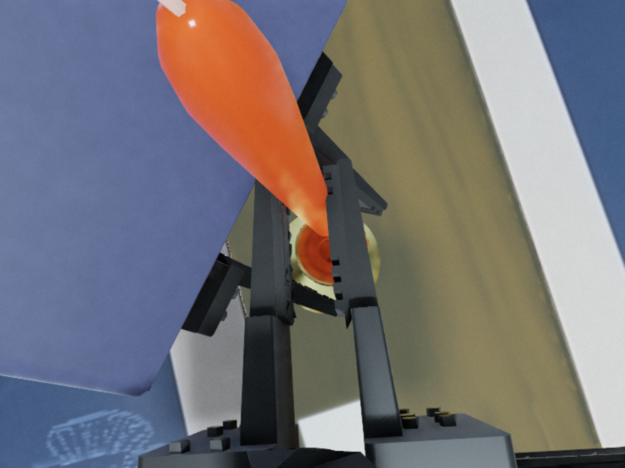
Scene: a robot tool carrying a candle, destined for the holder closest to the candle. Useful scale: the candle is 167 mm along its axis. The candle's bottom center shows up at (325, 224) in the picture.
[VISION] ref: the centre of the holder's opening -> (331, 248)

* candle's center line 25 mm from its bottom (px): (321, 218)
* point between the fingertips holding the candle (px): (306, 179)
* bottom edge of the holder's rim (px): (332, 281)
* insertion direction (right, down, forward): [0.00, 0.14, 0.99]
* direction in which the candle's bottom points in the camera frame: [0.09, 0.06, 0.99]
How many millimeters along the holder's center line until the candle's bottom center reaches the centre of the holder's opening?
Unclear from nearly end-on: roughly 0 to 19 mm. A look from the side would settle it.
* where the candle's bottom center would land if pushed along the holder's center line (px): (325, 225)
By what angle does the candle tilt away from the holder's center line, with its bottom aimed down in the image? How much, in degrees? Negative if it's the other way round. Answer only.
-5
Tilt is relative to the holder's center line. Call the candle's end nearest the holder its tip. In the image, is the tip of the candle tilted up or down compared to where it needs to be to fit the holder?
up
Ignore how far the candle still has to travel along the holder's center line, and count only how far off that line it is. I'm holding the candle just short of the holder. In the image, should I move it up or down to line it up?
down
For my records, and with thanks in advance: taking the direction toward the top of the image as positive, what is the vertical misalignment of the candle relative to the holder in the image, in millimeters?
+10.7 mm
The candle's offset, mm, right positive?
-3.0 mm
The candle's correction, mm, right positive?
3.0 mm
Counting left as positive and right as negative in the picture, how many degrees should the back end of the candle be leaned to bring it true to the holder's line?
-5°
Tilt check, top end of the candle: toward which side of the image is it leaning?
Left
